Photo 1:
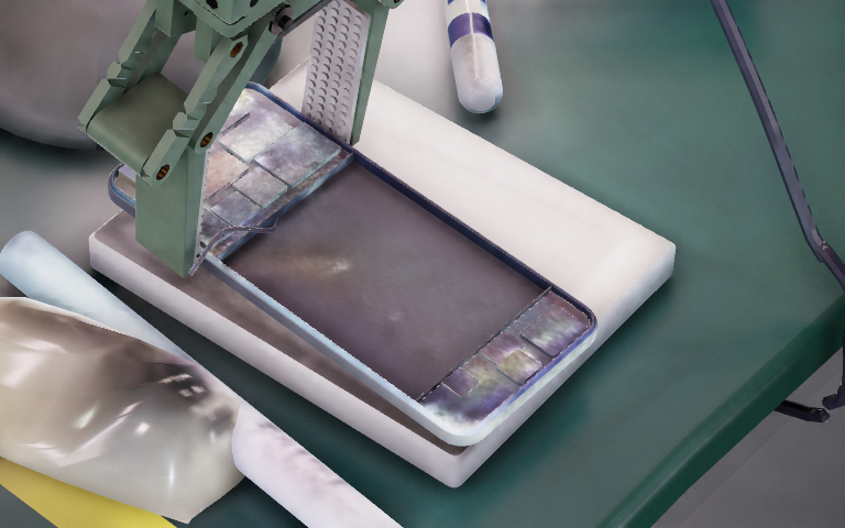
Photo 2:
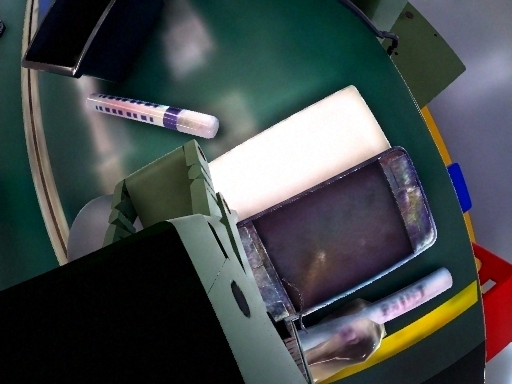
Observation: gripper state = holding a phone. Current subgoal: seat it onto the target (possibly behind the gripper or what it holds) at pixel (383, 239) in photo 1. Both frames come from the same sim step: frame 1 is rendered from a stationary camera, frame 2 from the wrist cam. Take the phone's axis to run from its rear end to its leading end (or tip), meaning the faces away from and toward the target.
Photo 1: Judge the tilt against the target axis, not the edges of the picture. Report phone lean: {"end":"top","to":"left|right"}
{"end":"top","to":"right"}

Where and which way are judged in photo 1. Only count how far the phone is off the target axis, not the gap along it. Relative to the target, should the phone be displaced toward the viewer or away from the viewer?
Away from the viewer

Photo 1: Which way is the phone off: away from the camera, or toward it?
toward

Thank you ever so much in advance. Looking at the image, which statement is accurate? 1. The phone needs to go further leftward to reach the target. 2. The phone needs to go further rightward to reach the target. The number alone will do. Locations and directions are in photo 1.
2

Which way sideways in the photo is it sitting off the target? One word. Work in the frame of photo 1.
left

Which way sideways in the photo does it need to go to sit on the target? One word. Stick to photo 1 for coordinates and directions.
right

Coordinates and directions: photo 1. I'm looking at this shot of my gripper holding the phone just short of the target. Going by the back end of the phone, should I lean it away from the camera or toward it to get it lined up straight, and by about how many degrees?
Away from the camera, 2°

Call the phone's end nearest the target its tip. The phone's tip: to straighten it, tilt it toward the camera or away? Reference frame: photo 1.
Toward, by 2°.

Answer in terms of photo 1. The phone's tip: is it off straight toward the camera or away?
Away, by 2°.

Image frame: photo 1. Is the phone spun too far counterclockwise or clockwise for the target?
Clockwise

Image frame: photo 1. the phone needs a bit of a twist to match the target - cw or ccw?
ccw
